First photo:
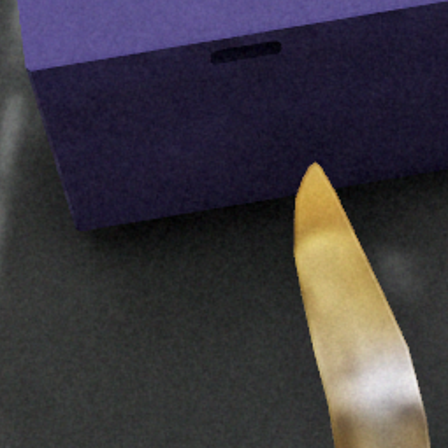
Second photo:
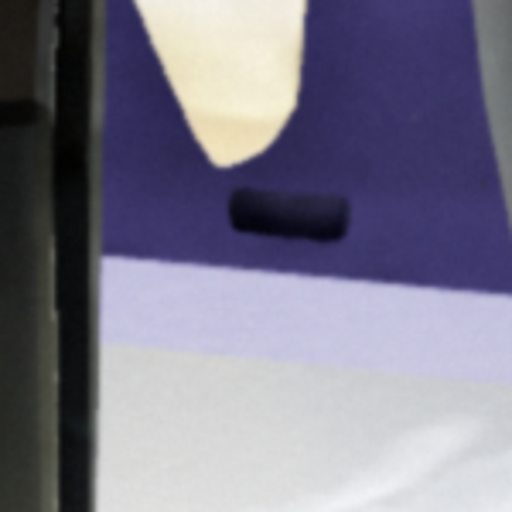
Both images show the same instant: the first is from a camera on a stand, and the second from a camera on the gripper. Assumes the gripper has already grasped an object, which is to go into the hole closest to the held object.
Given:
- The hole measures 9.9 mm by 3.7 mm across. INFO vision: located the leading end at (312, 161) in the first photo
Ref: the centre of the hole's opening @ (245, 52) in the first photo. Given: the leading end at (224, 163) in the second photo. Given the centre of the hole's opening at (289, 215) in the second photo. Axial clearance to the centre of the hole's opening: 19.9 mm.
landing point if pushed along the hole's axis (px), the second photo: (213, 252)
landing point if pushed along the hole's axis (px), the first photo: (288, 31)
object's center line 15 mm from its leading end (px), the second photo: (231, 81)
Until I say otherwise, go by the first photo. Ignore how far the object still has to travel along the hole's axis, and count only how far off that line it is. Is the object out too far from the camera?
No
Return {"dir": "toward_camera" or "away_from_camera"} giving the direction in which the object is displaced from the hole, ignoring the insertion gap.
{"dir": "toward_camera"}
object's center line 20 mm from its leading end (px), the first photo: (339, 299)
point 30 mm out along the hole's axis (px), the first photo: (279, 249)
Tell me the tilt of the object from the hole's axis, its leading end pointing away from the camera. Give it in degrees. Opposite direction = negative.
-1
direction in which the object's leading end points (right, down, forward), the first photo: [-0.17, -0.87, 0.46]
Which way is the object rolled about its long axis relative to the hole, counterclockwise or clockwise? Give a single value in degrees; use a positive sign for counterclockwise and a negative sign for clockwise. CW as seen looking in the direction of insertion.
-3
